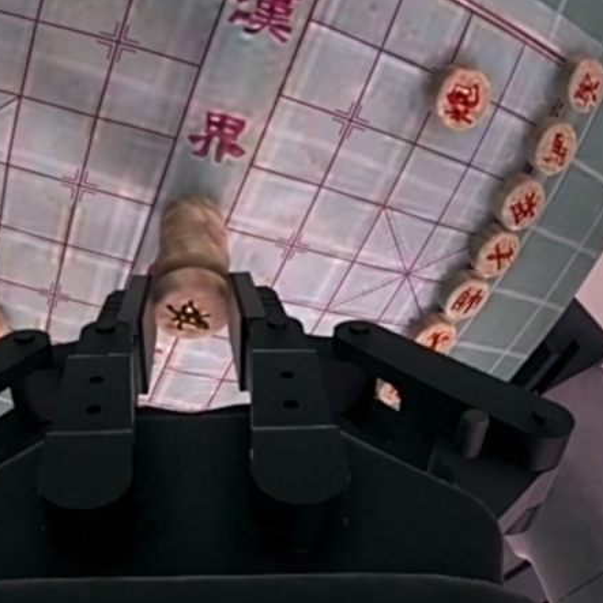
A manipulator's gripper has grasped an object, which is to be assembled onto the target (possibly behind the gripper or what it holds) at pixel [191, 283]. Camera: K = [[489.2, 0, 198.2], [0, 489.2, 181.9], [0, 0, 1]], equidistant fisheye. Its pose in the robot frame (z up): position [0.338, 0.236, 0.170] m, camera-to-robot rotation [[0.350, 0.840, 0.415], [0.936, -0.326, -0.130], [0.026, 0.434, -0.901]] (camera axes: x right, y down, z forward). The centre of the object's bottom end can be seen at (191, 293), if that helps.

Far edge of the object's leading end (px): (191, 318)
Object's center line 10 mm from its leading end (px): (192, 316)
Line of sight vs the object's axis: 47 degrees
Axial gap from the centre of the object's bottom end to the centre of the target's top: 0.0021 m
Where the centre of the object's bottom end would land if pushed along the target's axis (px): (191, 289)
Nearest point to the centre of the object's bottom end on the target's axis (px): (191, 287)
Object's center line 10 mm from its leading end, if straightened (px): (191, 313)
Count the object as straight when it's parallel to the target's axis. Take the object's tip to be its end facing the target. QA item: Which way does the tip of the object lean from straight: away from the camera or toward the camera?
The tip leans 8° toward the camera.
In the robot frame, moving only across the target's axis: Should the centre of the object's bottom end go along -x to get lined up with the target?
Yes
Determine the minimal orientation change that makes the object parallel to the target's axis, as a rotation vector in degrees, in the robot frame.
[-2, -8, 0]
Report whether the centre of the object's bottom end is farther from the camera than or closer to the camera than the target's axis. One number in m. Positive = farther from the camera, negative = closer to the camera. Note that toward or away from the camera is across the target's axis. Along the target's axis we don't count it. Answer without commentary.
0.0022
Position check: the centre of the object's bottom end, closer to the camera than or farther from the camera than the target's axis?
Farther
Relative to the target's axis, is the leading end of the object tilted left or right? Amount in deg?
0 degrees
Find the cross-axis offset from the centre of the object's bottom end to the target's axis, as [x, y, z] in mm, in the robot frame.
[-2.1, 0.8, 0.0]
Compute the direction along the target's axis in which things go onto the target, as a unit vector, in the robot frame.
[0.00, 0.00, -1.00]
